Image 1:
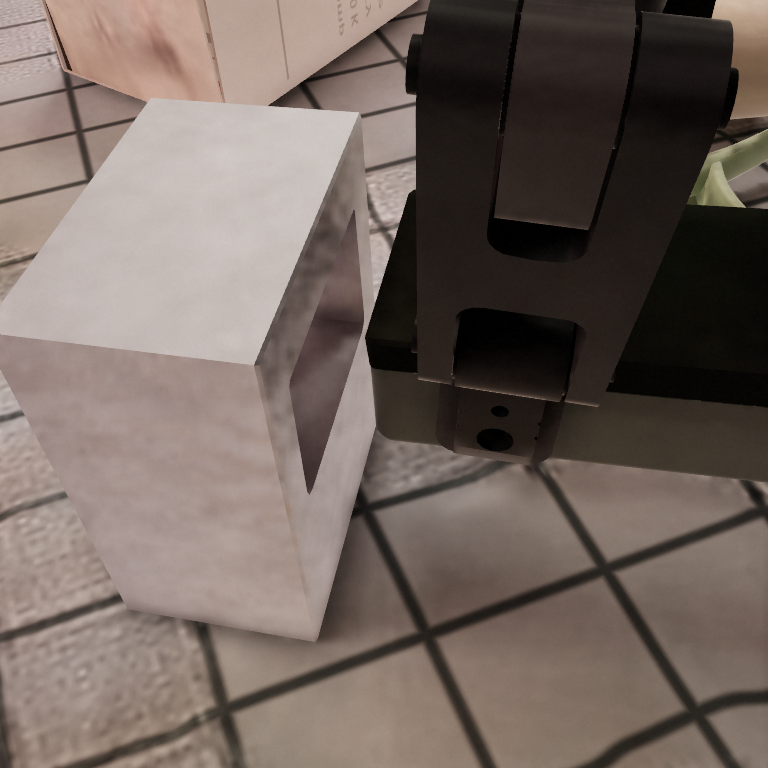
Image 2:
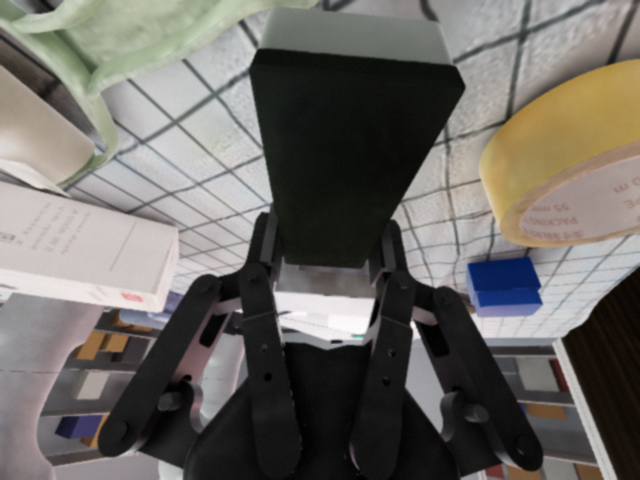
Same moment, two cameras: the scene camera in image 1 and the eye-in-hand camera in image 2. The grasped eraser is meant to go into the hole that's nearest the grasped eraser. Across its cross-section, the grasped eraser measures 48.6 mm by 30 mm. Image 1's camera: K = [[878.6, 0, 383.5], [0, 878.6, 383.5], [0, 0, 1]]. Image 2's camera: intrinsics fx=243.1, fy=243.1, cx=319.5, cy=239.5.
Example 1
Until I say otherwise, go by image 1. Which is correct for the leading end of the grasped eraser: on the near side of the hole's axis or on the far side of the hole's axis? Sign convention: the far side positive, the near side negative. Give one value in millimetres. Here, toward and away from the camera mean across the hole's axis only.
3.7
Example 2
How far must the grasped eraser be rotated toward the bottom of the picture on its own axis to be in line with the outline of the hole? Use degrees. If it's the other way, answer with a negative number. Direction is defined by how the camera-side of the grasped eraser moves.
-1
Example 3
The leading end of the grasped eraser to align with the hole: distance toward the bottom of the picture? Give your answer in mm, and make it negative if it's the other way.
9.7
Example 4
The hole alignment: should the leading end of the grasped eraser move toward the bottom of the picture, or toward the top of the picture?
down
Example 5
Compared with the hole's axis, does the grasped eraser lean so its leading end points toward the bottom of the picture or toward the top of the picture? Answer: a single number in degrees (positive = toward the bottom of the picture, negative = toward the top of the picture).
1
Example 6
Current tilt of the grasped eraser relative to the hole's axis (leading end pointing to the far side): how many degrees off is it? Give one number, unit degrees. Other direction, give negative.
1
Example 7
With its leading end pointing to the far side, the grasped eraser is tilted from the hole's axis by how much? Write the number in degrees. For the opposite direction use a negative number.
1
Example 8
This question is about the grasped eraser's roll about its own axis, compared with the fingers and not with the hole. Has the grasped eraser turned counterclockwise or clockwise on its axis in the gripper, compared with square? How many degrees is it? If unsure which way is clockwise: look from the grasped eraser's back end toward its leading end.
0°
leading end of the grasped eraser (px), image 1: x=390, y=310
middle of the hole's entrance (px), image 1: x=332, y=349
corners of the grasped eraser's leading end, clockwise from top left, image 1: x=406, y=187, x=414, y=288, x=373, y=438, x=359, y=339
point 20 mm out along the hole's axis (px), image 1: x=425, y=360
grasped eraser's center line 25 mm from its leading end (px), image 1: x=508, y=320
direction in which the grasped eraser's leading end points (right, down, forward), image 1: [-0.98, -0.10, 0.19]
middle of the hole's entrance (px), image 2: x=337, y=249
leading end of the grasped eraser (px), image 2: x=324, y=245
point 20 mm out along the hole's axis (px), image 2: x=340, y=234
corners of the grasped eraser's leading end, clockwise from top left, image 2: x=290, y=223, x=359, y=228, x=361, y=269, x=285, y=264
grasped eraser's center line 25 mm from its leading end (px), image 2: x=327, y=225
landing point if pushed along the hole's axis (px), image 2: x=323, y=253
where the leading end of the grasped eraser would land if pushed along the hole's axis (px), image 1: x=341, y=304
